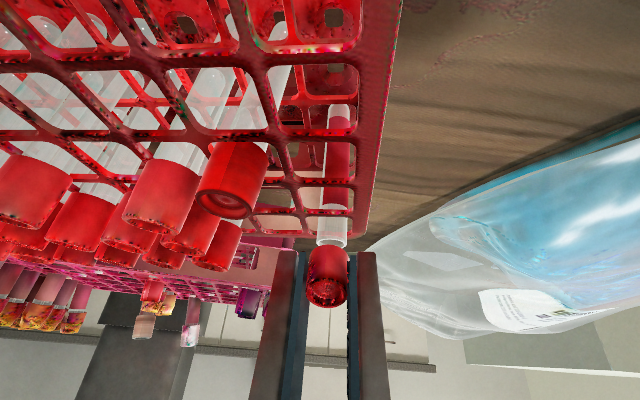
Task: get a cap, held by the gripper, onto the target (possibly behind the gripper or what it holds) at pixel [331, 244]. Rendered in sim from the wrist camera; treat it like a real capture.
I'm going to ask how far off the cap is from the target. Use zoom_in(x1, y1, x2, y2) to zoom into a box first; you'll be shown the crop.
zoom_in(280, 210, 380, 310)
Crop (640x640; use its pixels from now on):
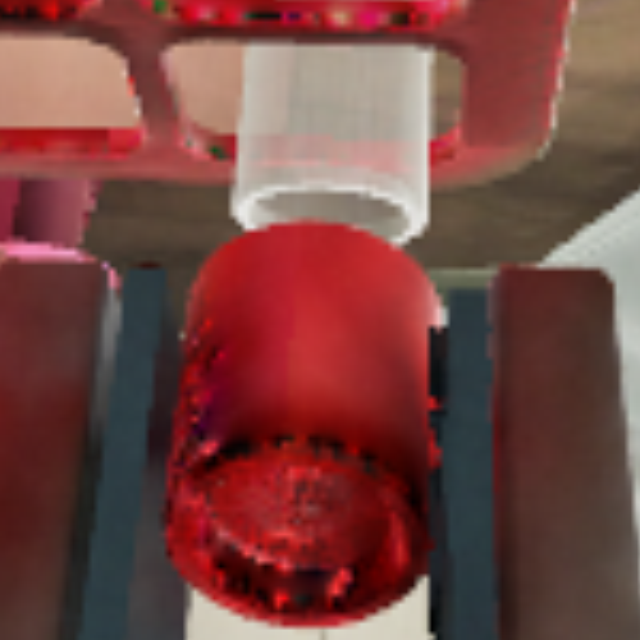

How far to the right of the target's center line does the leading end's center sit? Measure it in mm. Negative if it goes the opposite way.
-1

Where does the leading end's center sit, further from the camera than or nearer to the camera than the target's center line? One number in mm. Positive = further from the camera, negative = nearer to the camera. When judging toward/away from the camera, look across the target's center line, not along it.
2

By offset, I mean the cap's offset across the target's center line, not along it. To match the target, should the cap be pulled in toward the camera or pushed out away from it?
Pulled in

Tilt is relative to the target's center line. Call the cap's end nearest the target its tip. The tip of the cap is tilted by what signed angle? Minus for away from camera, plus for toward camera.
-28°

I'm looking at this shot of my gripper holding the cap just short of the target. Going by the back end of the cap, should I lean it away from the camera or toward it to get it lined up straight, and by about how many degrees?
Away from the camera, 28°
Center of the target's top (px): (329, 219)
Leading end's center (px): (314, 312)
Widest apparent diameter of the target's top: 197 px
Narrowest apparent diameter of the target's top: 71 px
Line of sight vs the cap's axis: 44 degrees
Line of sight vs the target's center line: 69 degrees
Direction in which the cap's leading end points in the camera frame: [0.08, -0.53, 0.85]
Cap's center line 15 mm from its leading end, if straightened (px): (299, 586)
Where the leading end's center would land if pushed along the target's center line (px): (319, 232)
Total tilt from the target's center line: 28 degrees
